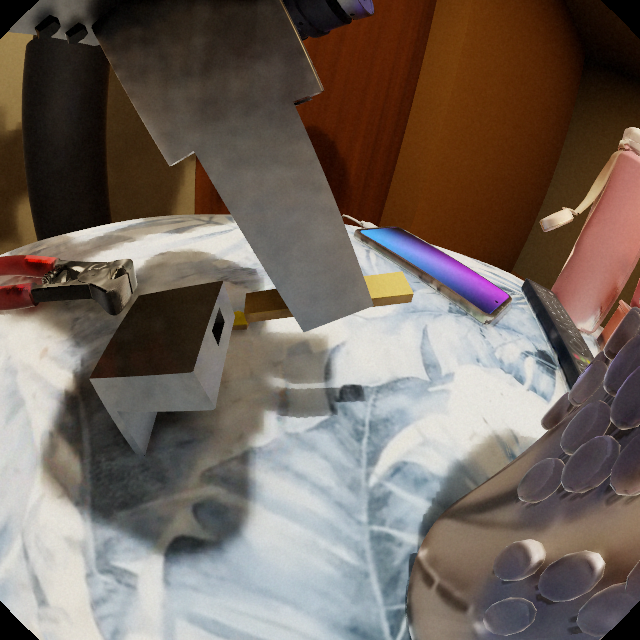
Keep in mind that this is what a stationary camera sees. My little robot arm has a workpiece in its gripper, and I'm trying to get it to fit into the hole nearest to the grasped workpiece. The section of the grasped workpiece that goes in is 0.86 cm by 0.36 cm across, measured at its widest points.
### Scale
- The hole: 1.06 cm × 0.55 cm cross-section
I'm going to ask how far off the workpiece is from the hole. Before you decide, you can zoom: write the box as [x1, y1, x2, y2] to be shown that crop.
[200, 260, 300, 360]
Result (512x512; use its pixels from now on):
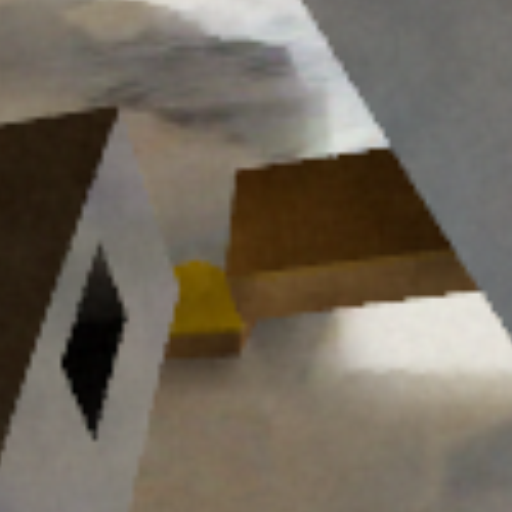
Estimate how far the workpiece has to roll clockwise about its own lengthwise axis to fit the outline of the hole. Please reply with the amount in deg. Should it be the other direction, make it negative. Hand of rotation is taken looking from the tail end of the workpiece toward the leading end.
+11.5
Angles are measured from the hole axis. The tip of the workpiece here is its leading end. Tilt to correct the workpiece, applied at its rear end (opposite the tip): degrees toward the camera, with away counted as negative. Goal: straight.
4.1°
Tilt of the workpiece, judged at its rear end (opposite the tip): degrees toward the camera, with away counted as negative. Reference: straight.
-4.1°
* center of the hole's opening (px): (96, 339)
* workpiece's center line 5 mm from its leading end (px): (324, 232)
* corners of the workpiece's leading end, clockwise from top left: (229, 171), (242, 215), (240, 322), (225, 278)
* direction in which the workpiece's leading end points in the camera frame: [-0.99, 0.14, -0.07]
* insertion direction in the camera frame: [-0.99, 0.12, 0.00]
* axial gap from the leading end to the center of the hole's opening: 8.6 mm
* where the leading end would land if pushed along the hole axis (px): (87, 265)
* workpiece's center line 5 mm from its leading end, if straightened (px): (324, 233)
